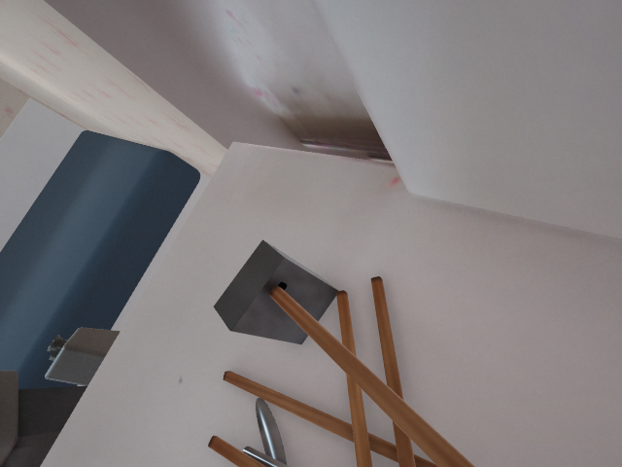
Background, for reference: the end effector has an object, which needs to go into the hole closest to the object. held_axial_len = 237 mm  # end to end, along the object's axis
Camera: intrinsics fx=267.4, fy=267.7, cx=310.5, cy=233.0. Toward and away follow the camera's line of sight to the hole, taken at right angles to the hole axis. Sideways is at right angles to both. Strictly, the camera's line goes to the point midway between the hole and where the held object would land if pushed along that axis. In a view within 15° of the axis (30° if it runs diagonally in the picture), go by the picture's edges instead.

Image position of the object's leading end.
(274, 291)
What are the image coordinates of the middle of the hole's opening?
(280, 288)
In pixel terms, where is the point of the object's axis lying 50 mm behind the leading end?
(330, 345)
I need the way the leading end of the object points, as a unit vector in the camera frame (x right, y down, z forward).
[-0.63, -0.37, 0.69]
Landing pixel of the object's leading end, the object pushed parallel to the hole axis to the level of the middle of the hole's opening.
(273, 290)
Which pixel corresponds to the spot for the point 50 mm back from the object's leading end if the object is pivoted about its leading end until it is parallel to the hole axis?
(331, 348)
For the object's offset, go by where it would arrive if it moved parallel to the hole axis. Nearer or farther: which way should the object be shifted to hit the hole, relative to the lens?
Farther
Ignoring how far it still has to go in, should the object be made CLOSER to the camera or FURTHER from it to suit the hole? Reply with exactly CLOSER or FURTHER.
FURTHER
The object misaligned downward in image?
Yes
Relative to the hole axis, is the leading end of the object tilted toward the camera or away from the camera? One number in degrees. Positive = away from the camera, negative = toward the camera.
+4
